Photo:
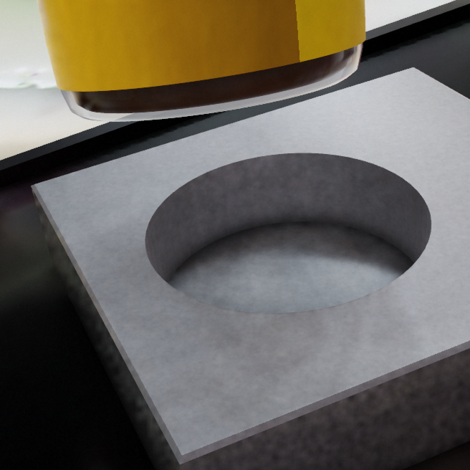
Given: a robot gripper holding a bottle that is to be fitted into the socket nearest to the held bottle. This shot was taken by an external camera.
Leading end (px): (214, 92)
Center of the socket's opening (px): (284, 222)
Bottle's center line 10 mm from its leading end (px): (205, 33)
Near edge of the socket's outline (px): (297, 312)
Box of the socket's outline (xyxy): [146, 153, 430, 312]
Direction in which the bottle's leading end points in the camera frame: [0.15, 0.93, 0.34]
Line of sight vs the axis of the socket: 57°

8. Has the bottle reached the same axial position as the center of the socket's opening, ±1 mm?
No
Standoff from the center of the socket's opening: 29 mm
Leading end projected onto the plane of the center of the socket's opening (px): (231, 232)

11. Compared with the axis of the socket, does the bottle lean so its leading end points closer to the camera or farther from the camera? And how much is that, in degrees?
17° closer

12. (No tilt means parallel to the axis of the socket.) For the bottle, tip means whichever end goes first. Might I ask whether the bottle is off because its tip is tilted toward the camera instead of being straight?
Yes

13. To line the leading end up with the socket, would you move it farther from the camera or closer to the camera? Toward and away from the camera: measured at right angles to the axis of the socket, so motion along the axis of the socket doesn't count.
Farther

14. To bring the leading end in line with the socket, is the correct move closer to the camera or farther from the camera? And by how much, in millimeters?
1 mm farther

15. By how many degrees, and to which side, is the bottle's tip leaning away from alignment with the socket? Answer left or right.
2 degrees, right

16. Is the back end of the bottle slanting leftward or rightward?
It slants leftward.
